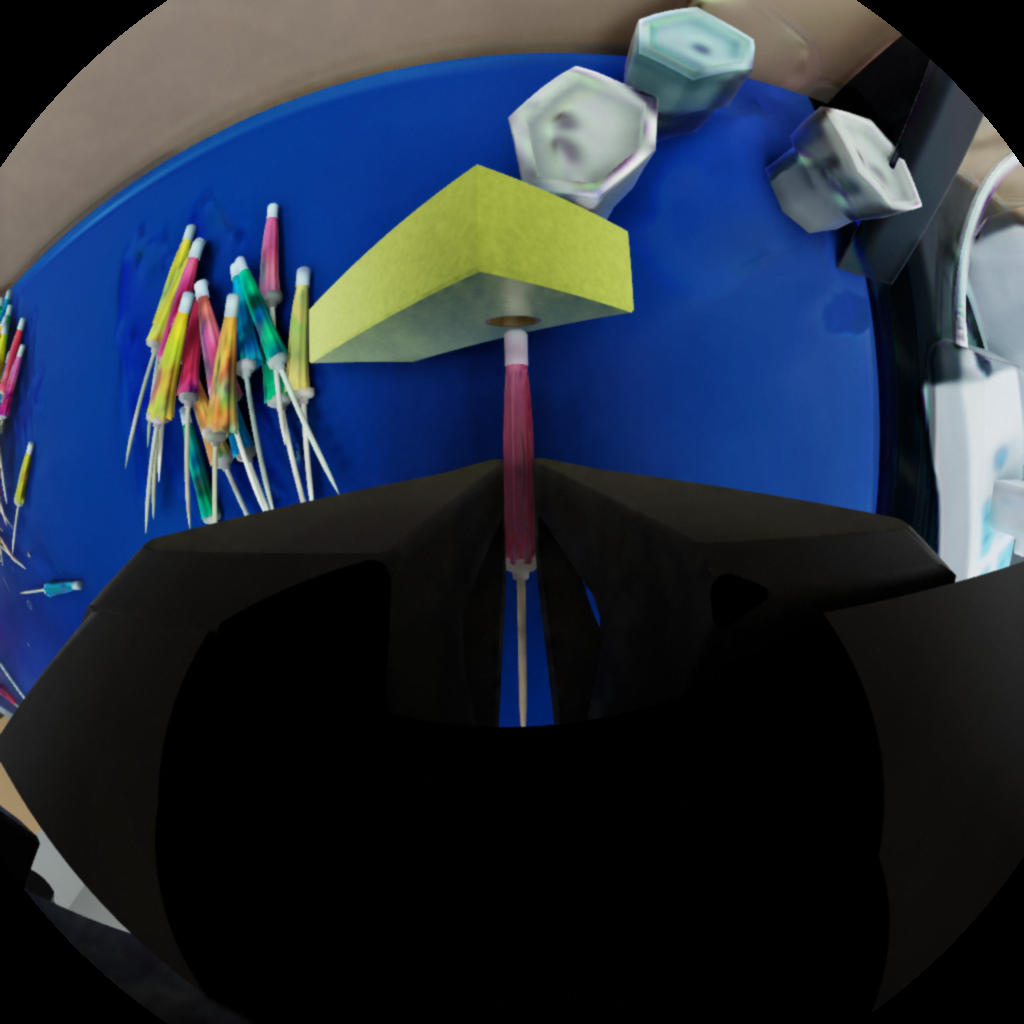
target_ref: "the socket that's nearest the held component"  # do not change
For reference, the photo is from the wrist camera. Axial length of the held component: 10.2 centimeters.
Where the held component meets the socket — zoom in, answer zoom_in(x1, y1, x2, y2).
zoom_in(420, 310, 590, 480)
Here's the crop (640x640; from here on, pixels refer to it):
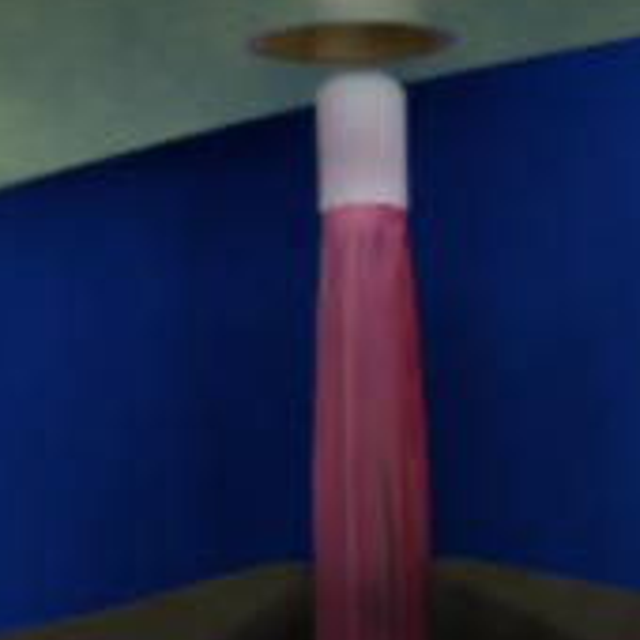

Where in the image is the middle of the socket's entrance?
[351, 43]

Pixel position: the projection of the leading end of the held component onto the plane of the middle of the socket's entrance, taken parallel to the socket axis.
[359, 48]

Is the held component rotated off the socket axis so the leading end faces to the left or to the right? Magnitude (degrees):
right, 0.4°

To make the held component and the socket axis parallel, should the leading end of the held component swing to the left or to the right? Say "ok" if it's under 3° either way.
ok

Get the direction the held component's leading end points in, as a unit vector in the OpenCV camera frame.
[-0.02, -0.99, -0.16]

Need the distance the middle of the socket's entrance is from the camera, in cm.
9.4 cm

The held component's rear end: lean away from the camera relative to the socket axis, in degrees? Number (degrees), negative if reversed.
-4.2

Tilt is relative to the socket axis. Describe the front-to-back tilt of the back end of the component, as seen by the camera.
Leaning toward the camera

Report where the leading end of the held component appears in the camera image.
[360, 75]

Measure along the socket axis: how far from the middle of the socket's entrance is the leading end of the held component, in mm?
1.6 mm
